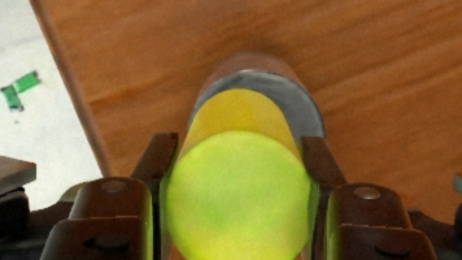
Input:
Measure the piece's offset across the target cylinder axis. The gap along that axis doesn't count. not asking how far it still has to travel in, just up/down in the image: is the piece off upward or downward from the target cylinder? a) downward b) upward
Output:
b
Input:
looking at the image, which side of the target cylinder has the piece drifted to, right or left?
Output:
left
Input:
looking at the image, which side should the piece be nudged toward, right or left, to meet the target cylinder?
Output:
right
